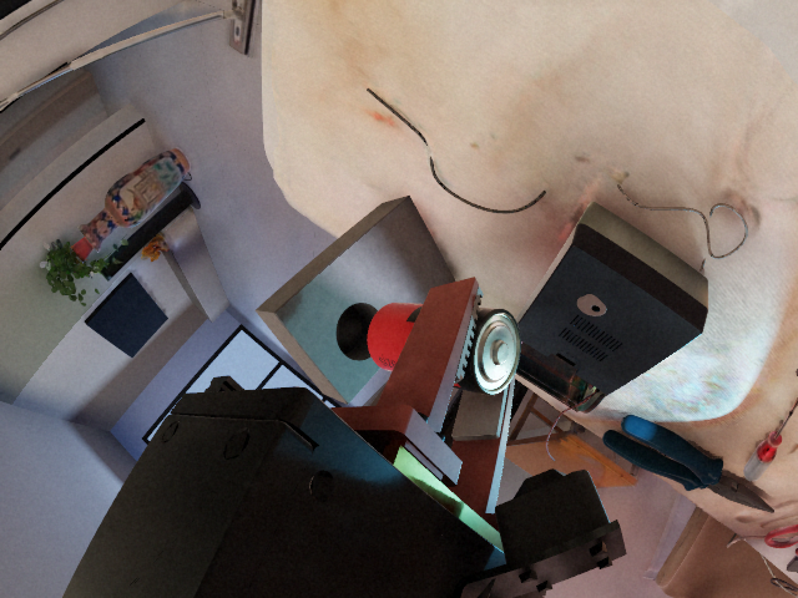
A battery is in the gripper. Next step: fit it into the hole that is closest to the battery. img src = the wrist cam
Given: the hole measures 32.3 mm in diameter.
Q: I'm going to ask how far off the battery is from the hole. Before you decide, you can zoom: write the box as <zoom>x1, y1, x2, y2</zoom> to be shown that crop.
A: <zoom>200, 160, 550, 510</zoom>
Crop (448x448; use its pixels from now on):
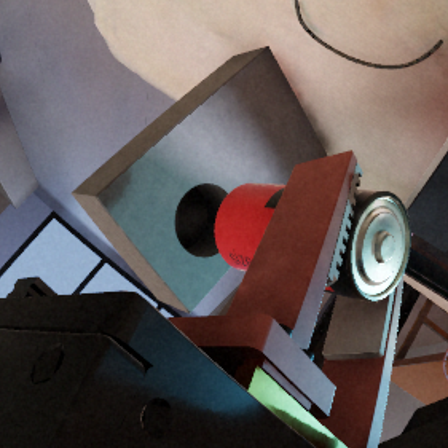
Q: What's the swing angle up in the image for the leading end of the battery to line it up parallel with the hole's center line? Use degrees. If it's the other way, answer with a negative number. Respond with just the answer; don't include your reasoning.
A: -0.6
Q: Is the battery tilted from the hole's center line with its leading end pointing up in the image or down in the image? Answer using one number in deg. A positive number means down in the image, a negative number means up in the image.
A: -0.6
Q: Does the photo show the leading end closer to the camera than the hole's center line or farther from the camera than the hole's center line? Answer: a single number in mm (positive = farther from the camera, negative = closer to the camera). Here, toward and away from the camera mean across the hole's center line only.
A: -9
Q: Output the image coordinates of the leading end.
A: [249, 226]
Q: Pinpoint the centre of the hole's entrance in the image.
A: [206, 220]
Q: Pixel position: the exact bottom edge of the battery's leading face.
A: [242, 270]
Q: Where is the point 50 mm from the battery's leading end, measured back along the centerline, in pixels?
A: [361, 244]
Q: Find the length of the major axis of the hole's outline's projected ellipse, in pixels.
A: 74 px
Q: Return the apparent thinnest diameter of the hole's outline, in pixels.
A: 61 px
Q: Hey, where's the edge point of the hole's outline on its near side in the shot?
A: [175, 215]
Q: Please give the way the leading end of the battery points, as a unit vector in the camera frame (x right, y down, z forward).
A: [-0.66, -0.03, 0.75]
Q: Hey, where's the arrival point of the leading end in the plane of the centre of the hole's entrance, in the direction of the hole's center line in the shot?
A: [188, 217]
